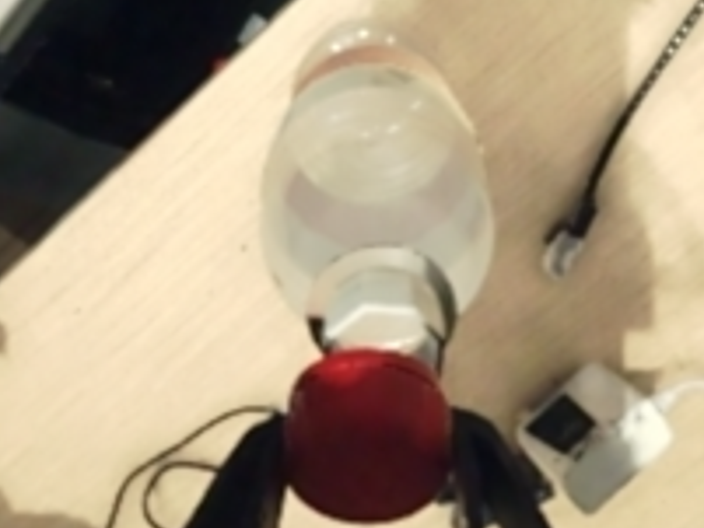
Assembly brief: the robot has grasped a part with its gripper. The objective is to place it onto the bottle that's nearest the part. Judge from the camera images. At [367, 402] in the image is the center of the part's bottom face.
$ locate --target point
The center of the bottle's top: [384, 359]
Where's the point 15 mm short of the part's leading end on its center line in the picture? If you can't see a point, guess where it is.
[367, 472]

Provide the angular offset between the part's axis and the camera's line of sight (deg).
51 degrees

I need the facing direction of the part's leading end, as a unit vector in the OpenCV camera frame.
[-0.01, -0.52, 0.85]

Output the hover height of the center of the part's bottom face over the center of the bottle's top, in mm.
7.3 mm

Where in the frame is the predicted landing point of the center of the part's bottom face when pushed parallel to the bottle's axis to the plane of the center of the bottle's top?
[366, 379]

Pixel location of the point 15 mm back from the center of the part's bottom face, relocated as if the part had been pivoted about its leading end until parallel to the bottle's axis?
[368, 458]

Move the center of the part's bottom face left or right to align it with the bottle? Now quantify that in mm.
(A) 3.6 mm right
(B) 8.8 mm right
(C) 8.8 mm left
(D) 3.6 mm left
A

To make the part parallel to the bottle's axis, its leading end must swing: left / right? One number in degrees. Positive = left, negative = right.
1

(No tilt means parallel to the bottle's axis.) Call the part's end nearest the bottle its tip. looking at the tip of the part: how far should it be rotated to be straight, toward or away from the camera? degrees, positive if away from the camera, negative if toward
+13°

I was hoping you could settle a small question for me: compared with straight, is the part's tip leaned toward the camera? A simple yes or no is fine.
Yes

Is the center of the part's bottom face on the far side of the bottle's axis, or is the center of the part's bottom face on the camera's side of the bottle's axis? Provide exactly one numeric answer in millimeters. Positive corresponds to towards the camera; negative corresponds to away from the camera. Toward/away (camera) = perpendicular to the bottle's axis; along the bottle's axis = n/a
-4.6

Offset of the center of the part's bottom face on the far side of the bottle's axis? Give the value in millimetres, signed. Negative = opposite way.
4.6
